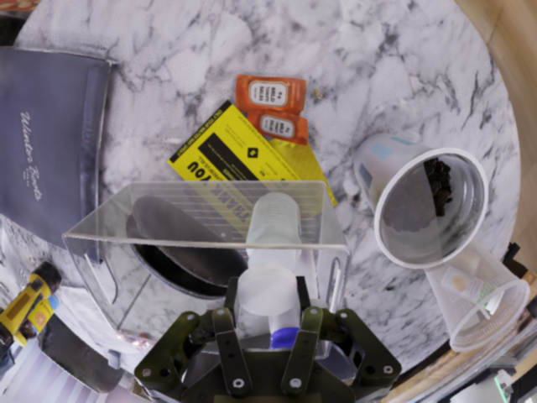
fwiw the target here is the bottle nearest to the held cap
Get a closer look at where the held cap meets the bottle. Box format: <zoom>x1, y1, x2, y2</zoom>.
<zoom>210, 220, 320, 330</zoom>
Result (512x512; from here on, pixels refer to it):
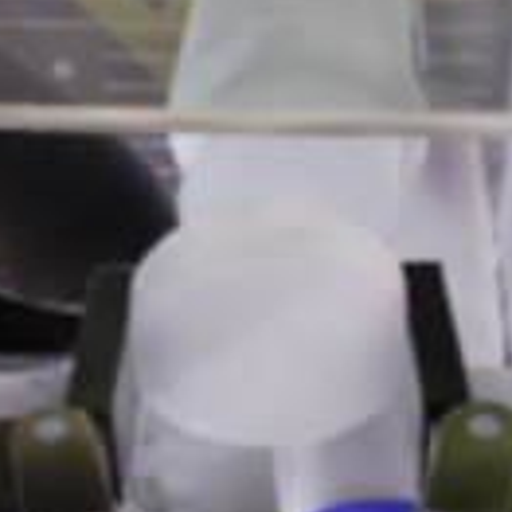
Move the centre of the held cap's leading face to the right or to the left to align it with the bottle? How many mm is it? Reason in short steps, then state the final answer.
Leading end at (268, 310), bottle at (288, 213)
Gap along the axis ≈ 25.2 mm
Pushed straight on, it lands at (278, 214)
Its miss has a component of 10.3 px to the left
Scale that way ≈ 5.5 px/mm
Offset = 10.3 / 5.5 = 1.9 mm
Answer: Right, 1.9 mm
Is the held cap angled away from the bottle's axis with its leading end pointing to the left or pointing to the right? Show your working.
Leading end at (268, 310)
10 mm back along its center line: (269, 353)
If it were straight, that would be at (264, 353)
The difference has a component of 5.5 px to the right
At about 6.29 px/mm, that's 5.5 / 6.29 = 0.9 mm
Its tail end leans asin(0.9 / 10) = 5° that way, so its leading end points to the left
Answer: Left
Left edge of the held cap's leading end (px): (127, 303)
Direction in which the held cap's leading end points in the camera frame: [-0.02, -0.42, 0.91]
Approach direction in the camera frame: [0.07, -0.43, 0.90]
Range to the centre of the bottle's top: 22.1 cm
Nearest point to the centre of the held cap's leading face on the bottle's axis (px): (280, 310)
